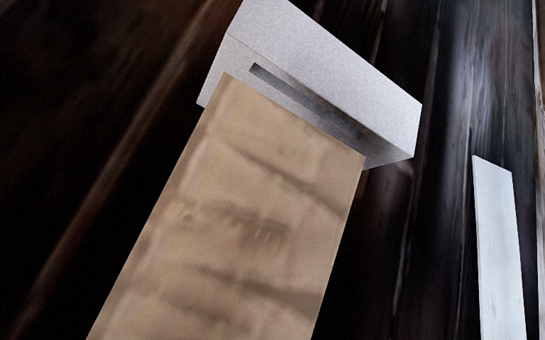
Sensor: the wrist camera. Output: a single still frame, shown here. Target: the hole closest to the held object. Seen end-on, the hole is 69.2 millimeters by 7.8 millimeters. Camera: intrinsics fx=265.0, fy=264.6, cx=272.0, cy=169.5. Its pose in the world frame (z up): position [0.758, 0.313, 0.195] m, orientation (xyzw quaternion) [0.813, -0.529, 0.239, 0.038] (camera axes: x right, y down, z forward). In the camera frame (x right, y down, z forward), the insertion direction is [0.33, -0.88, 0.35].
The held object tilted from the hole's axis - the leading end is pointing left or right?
right
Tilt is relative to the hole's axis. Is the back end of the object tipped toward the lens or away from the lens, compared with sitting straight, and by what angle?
Away from the lens, 5°
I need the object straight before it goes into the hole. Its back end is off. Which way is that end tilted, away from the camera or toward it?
Away from the camera.
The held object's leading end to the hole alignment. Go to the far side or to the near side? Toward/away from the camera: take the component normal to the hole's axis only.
far side
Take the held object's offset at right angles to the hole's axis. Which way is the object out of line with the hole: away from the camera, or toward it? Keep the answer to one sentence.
It is out of line toward the camera.
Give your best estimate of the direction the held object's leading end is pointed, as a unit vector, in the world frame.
[1.00, 0.00, 0.09]
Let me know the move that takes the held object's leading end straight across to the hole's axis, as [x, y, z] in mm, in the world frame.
[0.0, -12.2, -23.1]
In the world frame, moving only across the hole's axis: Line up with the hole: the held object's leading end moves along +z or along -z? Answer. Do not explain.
-z
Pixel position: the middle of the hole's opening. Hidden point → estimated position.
[311, 105]
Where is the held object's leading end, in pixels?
[300, 119]
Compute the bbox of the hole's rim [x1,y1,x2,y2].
[248, 62, 367, 140]
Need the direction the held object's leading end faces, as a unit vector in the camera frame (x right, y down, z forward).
[0.36, -0.89, 0.26]
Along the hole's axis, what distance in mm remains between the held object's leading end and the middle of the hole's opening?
26 mm
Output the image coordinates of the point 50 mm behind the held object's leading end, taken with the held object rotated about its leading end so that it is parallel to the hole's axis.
[253, 250]
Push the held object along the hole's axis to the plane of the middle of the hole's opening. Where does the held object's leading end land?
[319, 67]
